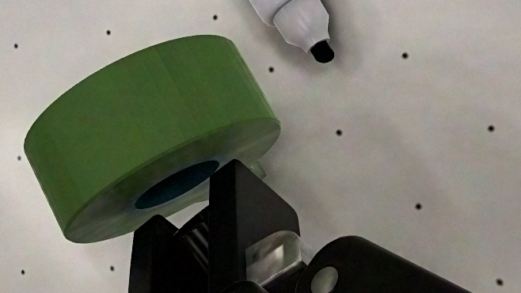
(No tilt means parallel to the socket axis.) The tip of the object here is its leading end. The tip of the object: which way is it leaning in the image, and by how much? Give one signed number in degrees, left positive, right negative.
11°
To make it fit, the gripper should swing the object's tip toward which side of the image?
Right
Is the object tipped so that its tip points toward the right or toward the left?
Its tip points toward the left.
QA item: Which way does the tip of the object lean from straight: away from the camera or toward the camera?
The tip leans 18° toward the camera.
